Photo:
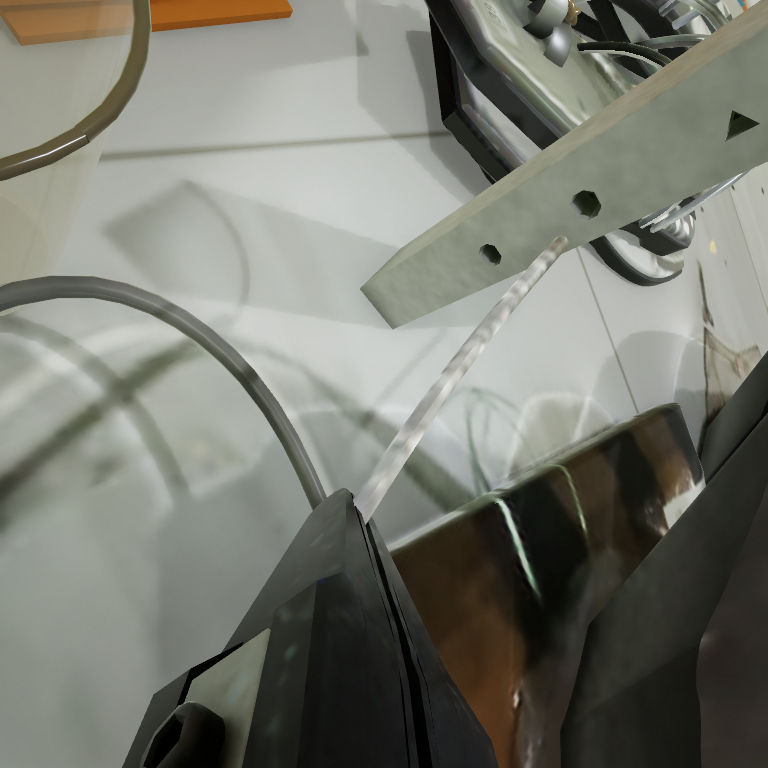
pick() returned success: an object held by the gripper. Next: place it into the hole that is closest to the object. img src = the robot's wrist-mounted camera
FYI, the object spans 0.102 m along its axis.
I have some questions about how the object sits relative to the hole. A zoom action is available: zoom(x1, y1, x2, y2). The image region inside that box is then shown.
zoom(510, 160, 680, 330)
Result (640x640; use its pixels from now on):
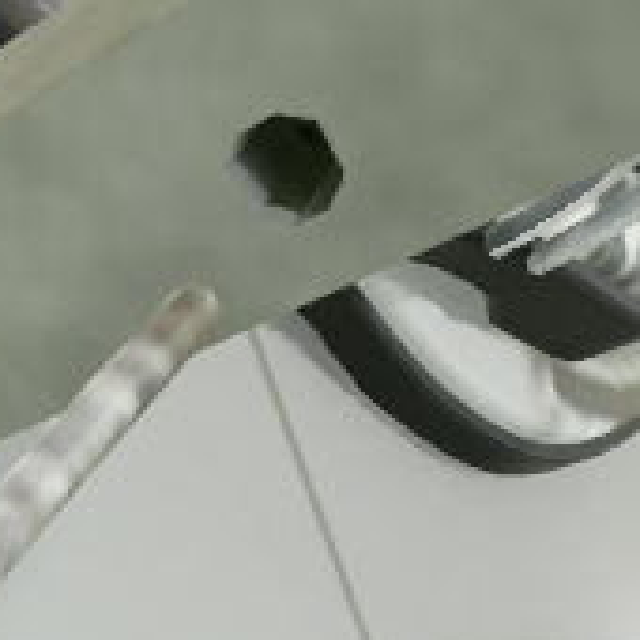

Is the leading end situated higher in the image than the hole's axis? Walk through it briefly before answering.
Leading end at (194, 308), hole at (284, 171)
Gap along the axis ≈ 13.2 mm
Pushed straight in, it lands at (257, 214)
Its miss has a component of 49.3 px down in the image
Scale that way ≈ 14.06 px/mm
Offset = 49.3 / 14.06 = 3.5 mm
=> no
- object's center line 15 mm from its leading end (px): (108, 430)
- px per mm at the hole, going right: 15.0
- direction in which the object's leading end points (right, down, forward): [0.56, -0.67, 0.49]
